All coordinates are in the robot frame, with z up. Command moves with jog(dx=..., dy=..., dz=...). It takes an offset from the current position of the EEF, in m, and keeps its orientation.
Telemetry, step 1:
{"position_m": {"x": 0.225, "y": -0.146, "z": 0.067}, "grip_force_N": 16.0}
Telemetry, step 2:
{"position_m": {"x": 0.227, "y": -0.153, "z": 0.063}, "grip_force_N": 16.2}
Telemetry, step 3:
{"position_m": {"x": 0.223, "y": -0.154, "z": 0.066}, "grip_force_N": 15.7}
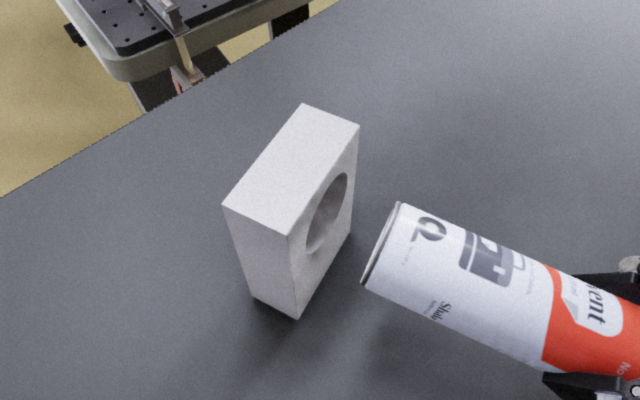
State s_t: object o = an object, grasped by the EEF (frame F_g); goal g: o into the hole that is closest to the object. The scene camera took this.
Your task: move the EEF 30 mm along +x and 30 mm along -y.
jog(dx=0.030, dy=-0.030, dz=0.000)

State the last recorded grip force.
15.7 N
